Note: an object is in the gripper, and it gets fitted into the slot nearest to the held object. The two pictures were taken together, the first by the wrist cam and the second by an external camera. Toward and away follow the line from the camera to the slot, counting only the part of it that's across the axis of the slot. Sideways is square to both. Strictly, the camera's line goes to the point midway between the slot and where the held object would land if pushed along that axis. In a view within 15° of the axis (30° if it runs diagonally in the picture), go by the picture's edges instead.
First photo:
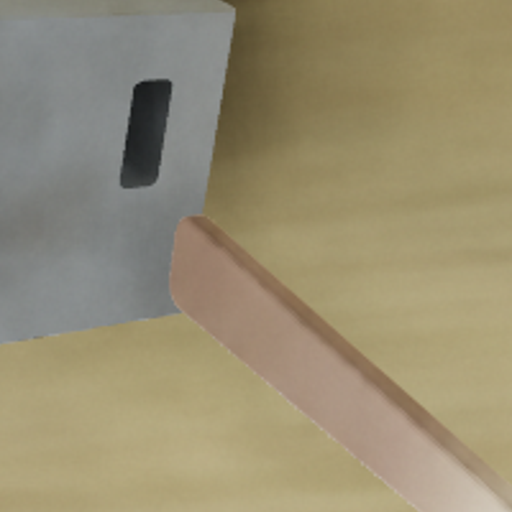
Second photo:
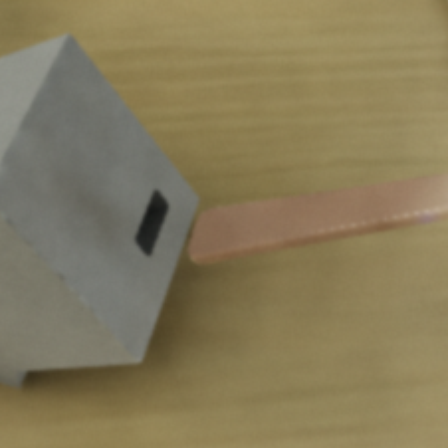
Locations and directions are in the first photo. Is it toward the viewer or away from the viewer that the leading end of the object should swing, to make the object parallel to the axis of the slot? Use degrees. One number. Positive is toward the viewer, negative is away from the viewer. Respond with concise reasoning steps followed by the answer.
If it were straight, the object would be seen about 43° from end-on
It's seen about 42° from end-on
Its rear end leans 43 - 42 = 1° toward the viewer, so its leading end points away from the viewer
So: +1

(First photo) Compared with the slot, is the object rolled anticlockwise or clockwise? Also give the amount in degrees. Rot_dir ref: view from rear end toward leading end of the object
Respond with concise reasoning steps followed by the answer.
Across its leading end, its midline runs from (175, 293) to (185, 209)
Matched to the slot, that would run from (173, 294) to (187, 209)
So it's rolled about 2° anticlockwise
So: anticlockwise, 2 deg
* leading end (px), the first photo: (180, 252)
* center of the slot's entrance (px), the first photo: (146, 134)
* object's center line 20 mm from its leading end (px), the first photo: (277, 335)
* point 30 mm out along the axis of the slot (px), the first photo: (283, 238)
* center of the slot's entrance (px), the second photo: (152, 222)
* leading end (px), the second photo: (194, 238)
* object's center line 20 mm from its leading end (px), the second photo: (289, 222)
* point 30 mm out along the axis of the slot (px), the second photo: (282, 198)
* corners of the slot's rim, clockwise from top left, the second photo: (155, 186), (169, 204), (149, 258), (134, 240)
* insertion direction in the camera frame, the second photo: [-0.75, 0.17, 0.64]
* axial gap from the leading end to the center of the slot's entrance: 14.7 mm
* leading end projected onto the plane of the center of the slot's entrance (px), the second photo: (133, 248)
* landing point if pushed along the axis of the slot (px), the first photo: (119, 200)
